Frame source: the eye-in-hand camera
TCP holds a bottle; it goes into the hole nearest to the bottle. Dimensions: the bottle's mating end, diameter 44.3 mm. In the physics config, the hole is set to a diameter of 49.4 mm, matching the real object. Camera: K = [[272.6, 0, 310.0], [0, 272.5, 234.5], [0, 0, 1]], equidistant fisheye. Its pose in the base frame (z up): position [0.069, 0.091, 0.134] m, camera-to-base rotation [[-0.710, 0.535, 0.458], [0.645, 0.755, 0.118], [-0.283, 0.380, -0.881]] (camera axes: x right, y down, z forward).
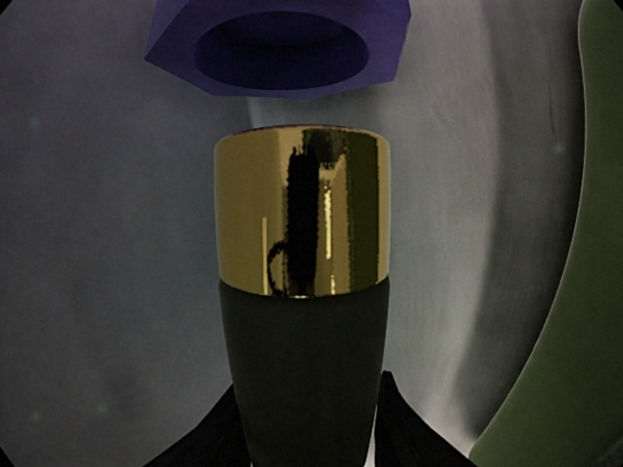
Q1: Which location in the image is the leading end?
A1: [301, 144]
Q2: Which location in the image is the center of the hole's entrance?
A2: [280, 61]
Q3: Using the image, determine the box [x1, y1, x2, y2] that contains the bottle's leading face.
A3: [214, 122, 389, 156]
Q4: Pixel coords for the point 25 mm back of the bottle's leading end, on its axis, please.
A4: [303, 240]
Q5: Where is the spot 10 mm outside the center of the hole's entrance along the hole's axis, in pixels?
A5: [279, 92]
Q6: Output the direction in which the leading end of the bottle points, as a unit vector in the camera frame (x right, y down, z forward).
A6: [-0.01, -0.99, -0.15]
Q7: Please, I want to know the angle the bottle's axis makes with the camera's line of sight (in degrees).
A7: 79
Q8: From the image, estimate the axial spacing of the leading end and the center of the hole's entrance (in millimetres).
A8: 26
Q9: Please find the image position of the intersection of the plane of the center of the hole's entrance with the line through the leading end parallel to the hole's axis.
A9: [302, 56]
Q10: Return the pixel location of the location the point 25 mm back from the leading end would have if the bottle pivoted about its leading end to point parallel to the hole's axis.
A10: [302, 240]
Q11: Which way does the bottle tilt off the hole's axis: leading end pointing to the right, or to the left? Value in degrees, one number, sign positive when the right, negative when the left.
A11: -1
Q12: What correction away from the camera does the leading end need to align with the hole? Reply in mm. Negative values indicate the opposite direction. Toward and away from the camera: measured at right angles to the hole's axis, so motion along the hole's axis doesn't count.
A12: 3
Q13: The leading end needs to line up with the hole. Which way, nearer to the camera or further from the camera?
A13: Further
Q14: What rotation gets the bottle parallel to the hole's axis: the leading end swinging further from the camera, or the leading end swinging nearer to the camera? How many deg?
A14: 1° nearer
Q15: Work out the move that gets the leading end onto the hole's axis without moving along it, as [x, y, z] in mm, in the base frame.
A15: [5.3, -4.0, -0.8]
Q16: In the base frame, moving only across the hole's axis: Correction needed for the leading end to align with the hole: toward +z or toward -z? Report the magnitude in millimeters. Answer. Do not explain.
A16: 1 mm -z
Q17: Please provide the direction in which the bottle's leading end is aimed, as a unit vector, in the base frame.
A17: [-0.59, -0.77, -0.24]
